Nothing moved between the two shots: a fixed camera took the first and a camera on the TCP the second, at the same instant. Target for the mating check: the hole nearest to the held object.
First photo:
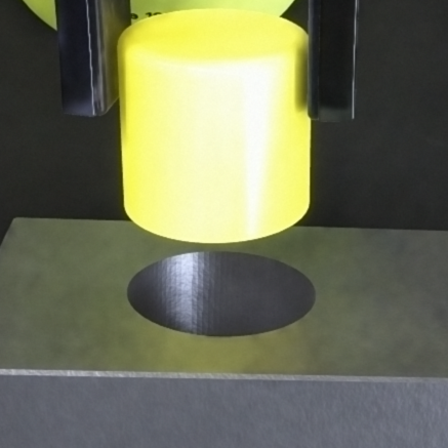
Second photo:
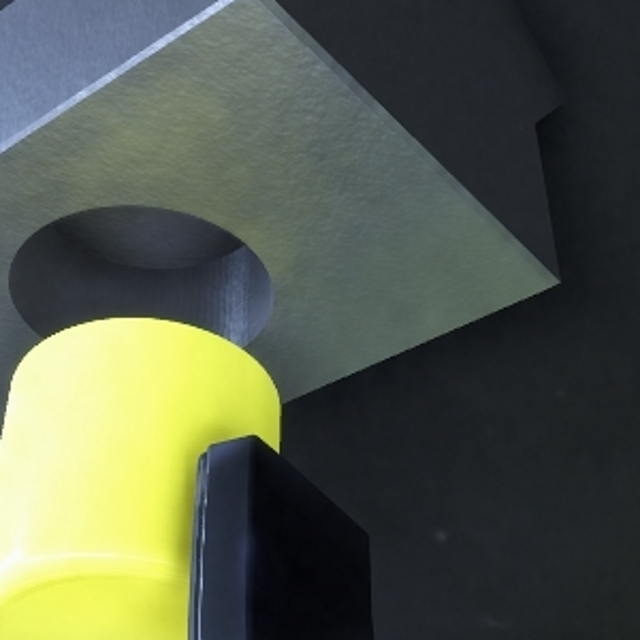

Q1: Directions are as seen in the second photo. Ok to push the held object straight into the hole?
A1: Not yet. Swing the held object's back end 4° away from the camera, pivoting on its leading end. Move the held object 2 mm left. Then slide it straight in.
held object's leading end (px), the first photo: (217, 201)
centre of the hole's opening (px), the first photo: (222, 290)
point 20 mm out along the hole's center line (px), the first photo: (225, 182)
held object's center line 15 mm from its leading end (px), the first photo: (216, 117)
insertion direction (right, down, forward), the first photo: [-0.06, 0.93, 0.37]
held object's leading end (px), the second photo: (145, 405)
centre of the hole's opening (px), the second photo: (141, 294)
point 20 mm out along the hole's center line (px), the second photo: (127, 434)
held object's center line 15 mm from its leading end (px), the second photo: (133, 518)
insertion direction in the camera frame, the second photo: [0.04, -0.76, 0.65]
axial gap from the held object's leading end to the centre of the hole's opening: 16 mm
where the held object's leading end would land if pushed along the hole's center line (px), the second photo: (155, 296)
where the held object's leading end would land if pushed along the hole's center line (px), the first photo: (215, 287)
